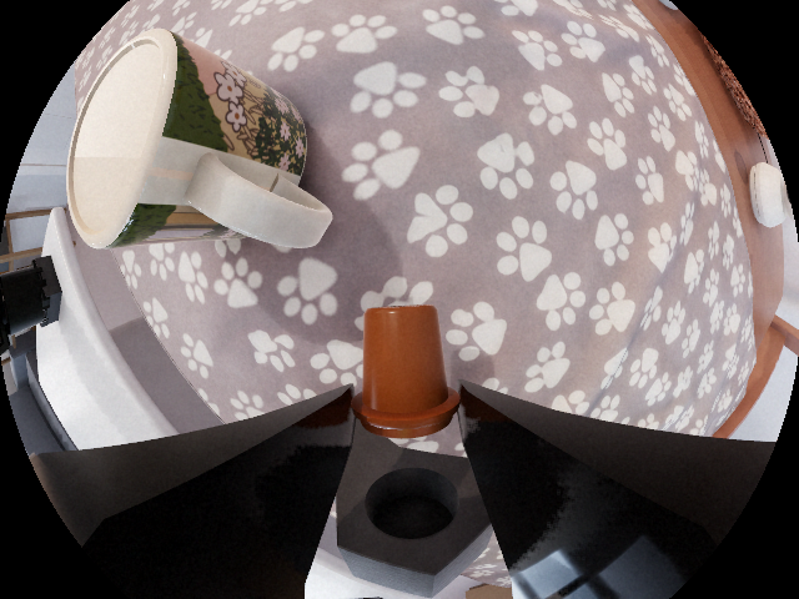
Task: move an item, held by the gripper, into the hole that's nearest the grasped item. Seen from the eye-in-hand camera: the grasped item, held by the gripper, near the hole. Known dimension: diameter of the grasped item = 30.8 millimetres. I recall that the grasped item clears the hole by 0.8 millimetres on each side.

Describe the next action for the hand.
Swing the item's back end 14.4 degrees toward the viewer, pivoting on its leading end. Shift the item 5.1 mm toward the viewer. Then push it straight in.
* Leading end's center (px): [406, 418]
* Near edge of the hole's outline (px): [413, 538]
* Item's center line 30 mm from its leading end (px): [400, 315]
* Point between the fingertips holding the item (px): [405, 390]
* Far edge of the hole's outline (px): [410, 467]
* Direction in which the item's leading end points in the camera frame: [0.05, 1.00, -0.01]
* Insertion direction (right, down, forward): [0.05, 0.97, 0.24]
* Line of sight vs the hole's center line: 34.7 degrees
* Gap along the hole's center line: 34.4 mm
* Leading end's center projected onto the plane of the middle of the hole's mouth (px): [410, 489]
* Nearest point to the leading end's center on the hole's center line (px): [408, 429]
